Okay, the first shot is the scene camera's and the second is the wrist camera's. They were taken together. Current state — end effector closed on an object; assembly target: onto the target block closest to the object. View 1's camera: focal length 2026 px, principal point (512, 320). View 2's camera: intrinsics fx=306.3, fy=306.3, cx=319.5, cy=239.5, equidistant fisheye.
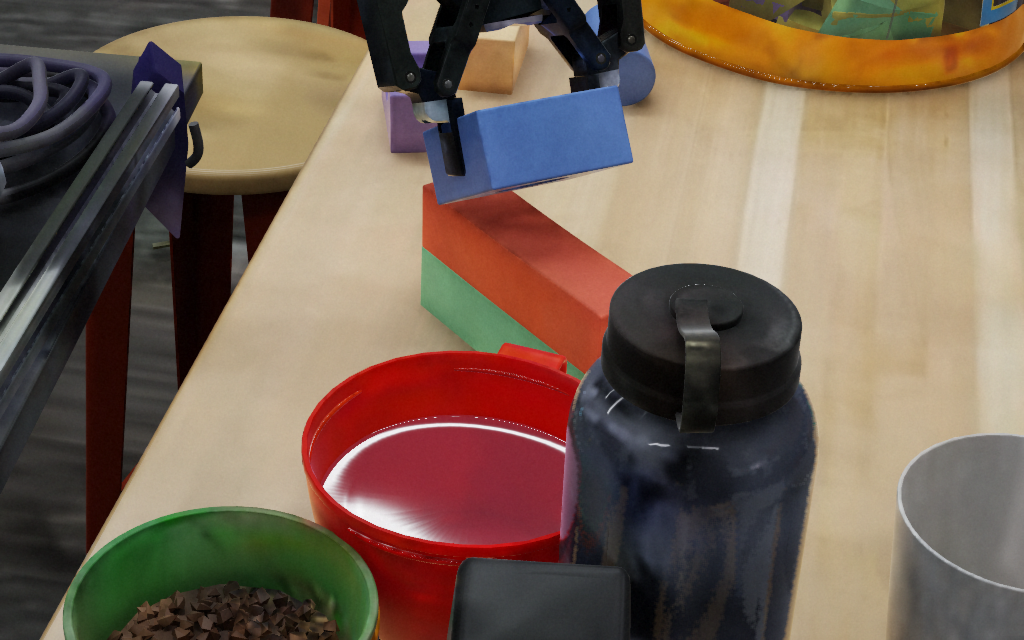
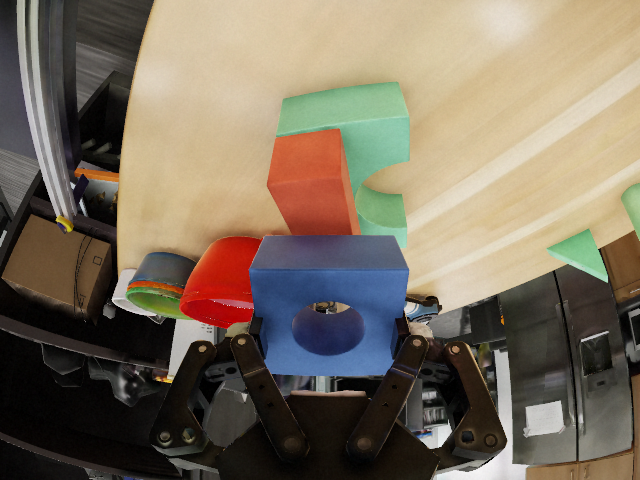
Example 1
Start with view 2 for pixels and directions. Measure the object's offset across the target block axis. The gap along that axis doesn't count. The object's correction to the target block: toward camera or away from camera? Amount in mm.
Away from camera, 5 mm.

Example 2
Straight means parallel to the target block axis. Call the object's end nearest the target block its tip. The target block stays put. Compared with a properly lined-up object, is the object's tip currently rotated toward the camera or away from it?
The tip is rotated 34.0° away from the camera.

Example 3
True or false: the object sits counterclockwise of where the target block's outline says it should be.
False.

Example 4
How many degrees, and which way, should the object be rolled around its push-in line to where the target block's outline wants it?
10.5° counterclockwise.
